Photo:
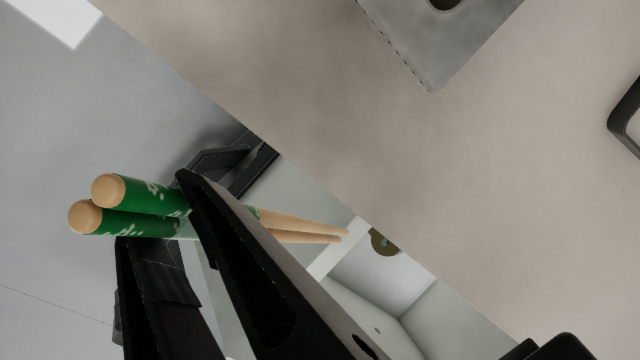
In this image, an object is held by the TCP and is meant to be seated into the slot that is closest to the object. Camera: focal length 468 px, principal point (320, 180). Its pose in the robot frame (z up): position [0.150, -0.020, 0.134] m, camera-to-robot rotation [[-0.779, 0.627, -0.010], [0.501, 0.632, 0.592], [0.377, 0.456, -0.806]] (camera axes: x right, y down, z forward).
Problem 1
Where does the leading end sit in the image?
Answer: (341, 236)
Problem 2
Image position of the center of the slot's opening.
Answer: (386, 240)
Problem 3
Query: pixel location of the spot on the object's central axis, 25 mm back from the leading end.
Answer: (333, 235)
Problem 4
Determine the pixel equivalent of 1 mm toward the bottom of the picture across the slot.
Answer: 1.1
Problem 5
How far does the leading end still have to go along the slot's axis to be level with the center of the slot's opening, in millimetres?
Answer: Unclear from nearly end-on: roughly 106 to 152 mm. A side view would help.
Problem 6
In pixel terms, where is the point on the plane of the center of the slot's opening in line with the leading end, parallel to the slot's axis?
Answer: (378, 238)
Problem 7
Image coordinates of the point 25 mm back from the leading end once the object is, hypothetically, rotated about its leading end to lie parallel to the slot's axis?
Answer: (331, 235)
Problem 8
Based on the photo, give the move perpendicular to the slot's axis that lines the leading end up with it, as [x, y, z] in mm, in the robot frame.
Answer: [-5.3, 3.1, 5.7]
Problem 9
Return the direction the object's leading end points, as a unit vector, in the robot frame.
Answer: [-0.11, 0.78, -0.61]
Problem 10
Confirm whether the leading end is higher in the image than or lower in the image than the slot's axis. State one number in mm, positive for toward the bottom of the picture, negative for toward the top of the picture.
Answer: -2
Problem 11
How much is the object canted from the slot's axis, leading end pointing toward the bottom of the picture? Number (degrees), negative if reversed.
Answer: +1
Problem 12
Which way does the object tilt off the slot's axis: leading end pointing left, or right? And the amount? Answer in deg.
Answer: Left, 4°
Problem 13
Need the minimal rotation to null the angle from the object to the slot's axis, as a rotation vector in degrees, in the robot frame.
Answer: [2, 2, 2]
